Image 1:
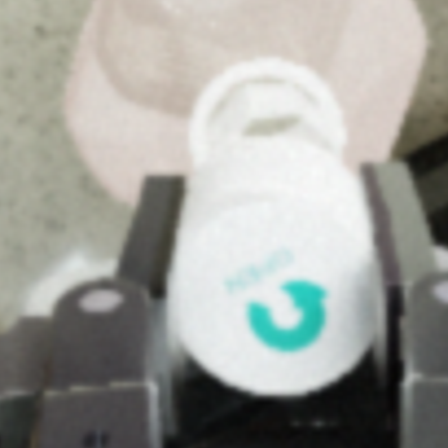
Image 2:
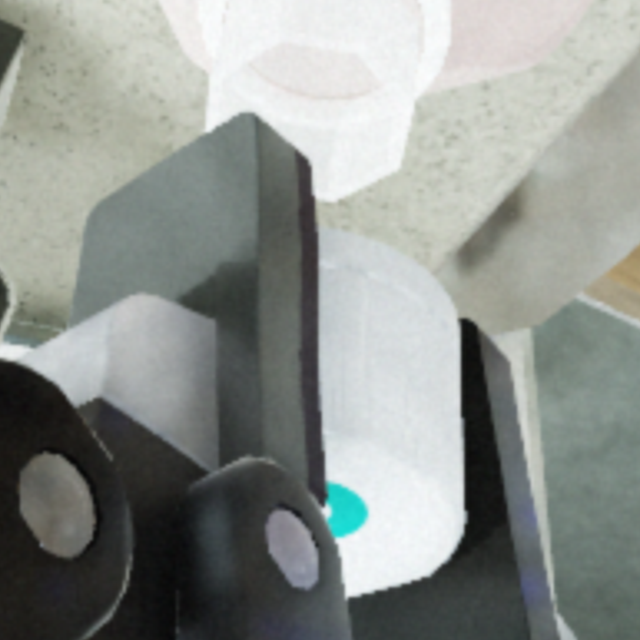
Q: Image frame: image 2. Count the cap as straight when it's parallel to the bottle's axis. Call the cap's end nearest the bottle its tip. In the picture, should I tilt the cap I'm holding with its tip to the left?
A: No

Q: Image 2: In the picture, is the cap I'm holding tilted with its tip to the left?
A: Yes

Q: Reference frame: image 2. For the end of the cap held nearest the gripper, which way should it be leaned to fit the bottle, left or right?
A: left

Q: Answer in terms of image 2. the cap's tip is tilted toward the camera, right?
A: yes

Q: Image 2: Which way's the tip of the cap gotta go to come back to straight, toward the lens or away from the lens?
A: Away

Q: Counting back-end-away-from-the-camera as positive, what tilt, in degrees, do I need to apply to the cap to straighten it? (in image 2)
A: -5 degrees

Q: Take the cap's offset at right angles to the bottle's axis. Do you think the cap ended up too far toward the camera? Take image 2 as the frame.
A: No

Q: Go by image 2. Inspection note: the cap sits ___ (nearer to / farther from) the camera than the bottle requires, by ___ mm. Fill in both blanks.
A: Farther from, 3.5 mm

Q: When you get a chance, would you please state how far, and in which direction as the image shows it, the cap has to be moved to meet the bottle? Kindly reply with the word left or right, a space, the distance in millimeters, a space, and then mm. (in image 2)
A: left 2.2 mm

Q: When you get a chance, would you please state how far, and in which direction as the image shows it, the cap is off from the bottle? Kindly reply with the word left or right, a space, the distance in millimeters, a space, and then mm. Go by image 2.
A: right 2.2 mm

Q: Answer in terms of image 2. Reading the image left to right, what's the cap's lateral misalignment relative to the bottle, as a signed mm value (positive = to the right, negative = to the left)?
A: +2.2 mm
